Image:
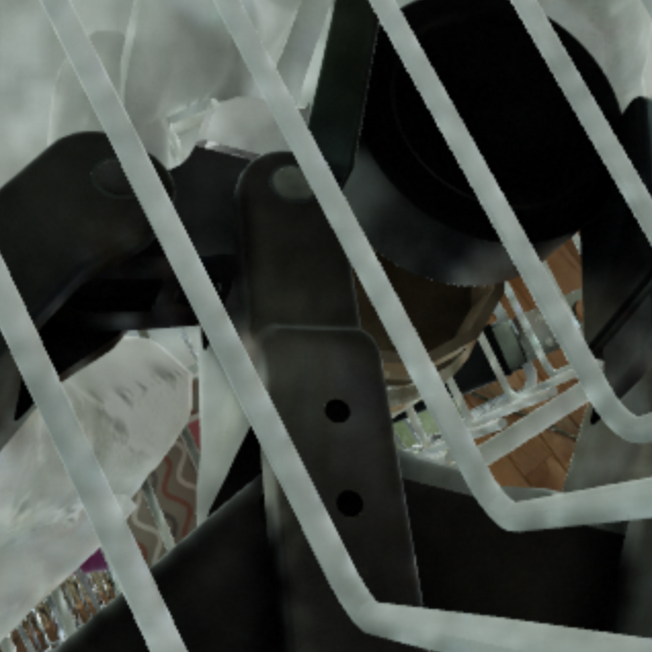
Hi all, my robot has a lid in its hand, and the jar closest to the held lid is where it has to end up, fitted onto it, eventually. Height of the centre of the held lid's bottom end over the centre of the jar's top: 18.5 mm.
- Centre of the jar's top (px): (402, 256)
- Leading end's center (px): (454, 162)
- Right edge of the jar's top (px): (507, 264)
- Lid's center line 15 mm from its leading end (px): (487, 118)
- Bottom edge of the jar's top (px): (399, 366)
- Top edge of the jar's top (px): (404, 154)
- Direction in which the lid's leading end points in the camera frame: [-0.35, 0.44, 0.82]
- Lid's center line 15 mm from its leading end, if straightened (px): (479, 127)
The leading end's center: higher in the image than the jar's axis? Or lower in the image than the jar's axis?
Higher
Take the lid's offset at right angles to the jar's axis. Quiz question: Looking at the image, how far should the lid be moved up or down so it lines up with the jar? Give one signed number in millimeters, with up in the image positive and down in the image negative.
-11 mm
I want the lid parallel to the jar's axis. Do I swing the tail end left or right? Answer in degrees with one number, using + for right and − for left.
-5
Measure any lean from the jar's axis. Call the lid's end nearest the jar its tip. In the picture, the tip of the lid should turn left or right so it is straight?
right
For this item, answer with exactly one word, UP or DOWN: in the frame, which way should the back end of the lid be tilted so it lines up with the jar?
DOWN
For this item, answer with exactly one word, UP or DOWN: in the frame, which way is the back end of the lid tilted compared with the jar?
UP
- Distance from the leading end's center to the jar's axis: 12 mm
